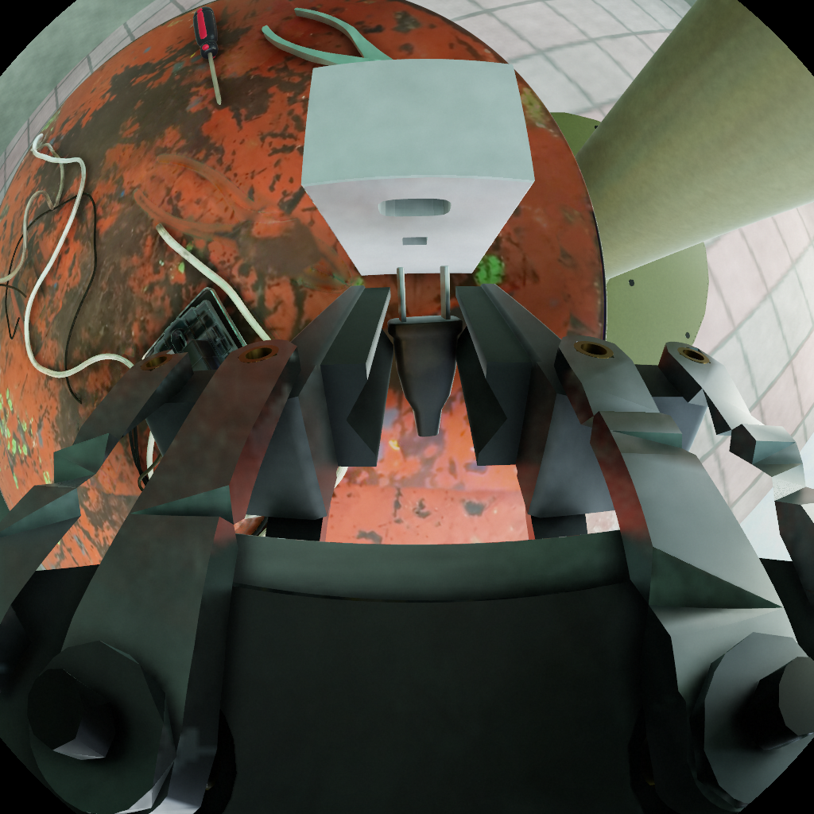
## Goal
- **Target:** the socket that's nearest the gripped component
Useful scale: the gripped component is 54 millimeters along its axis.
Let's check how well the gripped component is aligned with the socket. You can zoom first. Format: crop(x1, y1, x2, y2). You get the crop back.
crop(240, 150, 620, 530)
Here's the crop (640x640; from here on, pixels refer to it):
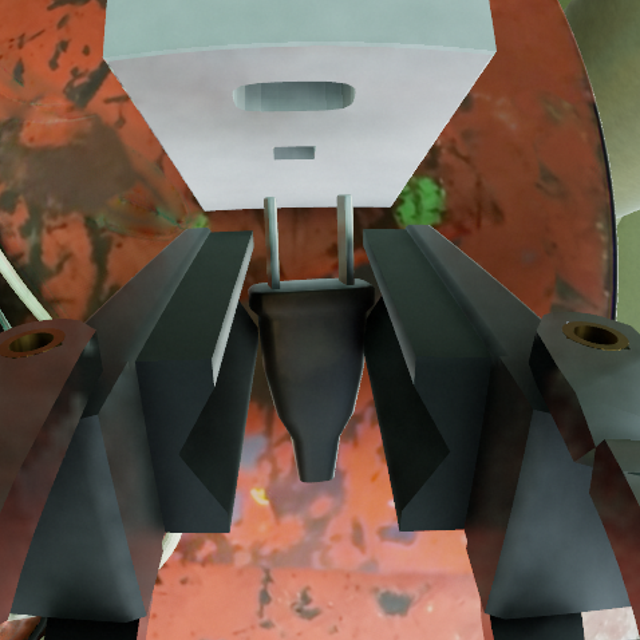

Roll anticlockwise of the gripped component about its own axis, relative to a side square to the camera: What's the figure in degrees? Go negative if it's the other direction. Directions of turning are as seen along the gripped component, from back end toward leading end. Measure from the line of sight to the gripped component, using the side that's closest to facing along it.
-11

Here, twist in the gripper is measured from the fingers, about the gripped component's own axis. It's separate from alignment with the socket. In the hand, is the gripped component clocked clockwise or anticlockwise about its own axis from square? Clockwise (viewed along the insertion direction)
Clockwise

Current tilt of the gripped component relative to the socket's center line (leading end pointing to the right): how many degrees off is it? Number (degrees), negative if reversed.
-1

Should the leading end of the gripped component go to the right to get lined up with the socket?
No

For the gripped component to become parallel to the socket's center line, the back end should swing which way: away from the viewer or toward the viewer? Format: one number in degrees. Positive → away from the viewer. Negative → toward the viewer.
-15

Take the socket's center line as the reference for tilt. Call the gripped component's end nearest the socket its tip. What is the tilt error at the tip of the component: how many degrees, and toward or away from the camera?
15° toward the camera

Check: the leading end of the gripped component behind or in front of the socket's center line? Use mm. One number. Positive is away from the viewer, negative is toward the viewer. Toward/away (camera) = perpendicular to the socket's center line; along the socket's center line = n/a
-4

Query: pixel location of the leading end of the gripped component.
[307, 195]

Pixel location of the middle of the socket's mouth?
[294, 97]

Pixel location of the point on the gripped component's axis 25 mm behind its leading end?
[312, 333]

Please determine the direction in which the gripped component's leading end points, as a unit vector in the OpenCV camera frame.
[-0.04, -0.92, -0.38]

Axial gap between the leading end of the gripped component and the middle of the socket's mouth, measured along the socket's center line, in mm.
21 mm

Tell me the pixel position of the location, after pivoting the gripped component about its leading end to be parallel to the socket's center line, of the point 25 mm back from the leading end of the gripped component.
[311, 336]

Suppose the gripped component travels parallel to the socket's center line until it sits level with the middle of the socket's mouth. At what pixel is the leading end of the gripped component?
[303, 87]
